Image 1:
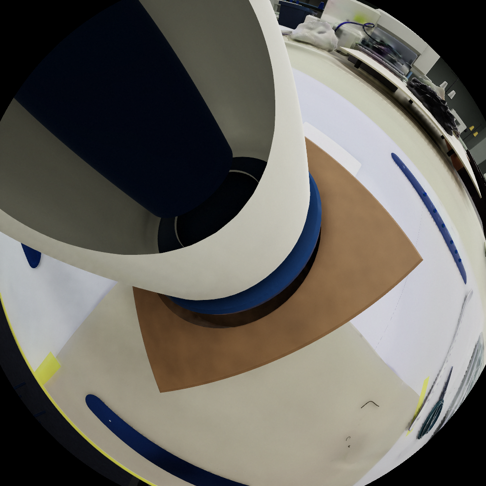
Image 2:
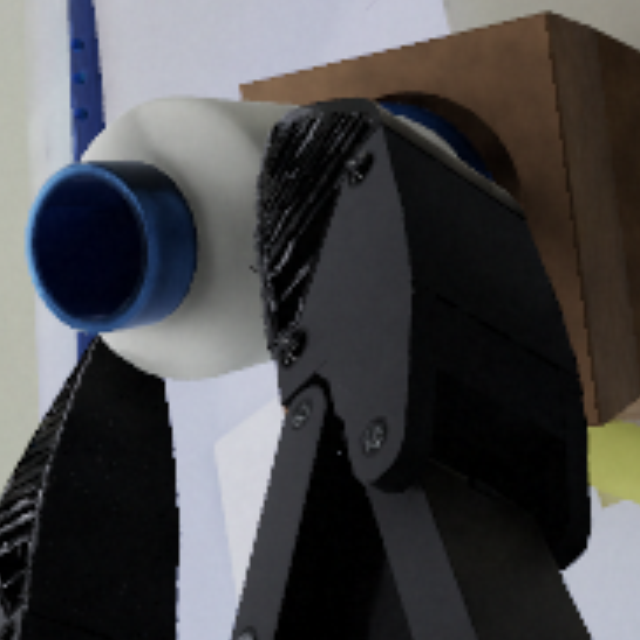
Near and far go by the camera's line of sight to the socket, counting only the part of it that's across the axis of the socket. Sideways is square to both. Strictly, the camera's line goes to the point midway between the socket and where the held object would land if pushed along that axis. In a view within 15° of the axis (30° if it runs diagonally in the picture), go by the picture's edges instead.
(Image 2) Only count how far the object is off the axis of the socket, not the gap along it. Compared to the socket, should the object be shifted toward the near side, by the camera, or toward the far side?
Toward the near side, 2.8 mm.
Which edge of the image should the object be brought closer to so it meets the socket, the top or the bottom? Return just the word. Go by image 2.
top
